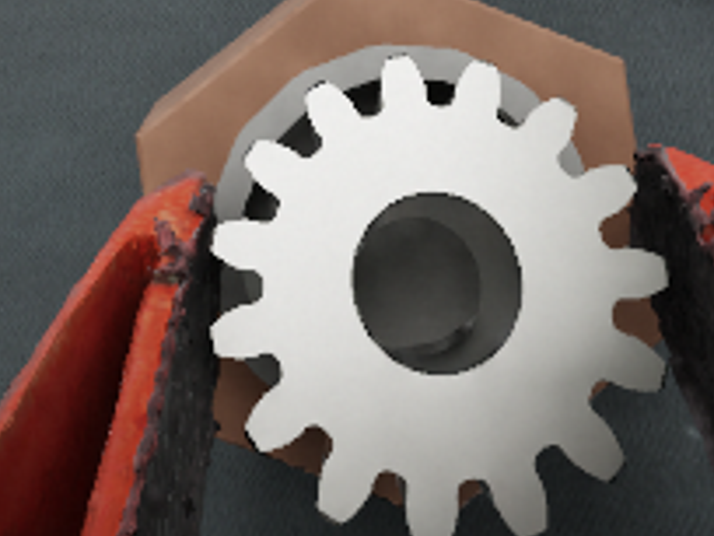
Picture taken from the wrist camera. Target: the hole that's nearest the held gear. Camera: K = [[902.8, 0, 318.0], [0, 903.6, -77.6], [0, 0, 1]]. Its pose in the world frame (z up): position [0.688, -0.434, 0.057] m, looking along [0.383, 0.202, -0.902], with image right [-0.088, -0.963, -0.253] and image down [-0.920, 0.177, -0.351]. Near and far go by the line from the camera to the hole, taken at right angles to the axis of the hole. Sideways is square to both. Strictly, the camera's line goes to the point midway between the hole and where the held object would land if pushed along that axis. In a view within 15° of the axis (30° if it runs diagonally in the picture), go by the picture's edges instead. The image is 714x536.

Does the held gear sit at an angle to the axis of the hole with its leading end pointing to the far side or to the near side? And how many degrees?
22.3° to the far side
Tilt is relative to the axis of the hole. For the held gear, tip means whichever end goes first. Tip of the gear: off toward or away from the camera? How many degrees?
Away, 22.3°
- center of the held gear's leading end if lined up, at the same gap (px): [420, 278]
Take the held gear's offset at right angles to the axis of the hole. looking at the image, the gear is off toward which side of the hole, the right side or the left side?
the left side
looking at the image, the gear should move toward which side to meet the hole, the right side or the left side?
the right side
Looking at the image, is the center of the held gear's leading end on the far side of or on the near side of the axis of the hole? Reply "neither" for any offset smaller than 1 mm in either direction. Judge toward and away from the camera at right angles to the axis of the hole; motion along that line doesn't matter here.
neither
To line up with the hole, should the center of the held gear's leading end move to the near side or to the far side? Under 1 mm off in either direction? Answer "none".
none
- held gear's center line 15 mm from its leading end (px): [426, 282]
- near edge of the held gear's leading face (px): [339, 118]
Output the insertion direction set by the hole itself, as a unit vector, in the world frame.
[0.38, 0.26, -0.89]
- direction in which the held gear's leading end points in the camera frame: [0.03, 0.38, 0.92]
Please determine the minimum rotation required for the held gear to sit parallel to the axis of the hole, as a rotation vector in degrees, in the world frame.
[3, -22, -5]
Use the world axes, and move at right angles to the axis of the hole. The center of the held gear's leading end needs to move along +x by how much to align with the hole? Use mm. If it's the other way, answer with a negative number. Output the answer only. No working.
0.5
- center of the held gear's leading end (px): [416, 284]
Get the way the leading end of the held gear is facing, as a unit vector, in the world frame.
[0.00, 0.23, -0.97]
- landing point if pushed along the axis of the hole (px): [400, 245]
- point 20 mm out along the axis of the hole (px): [431, 303]
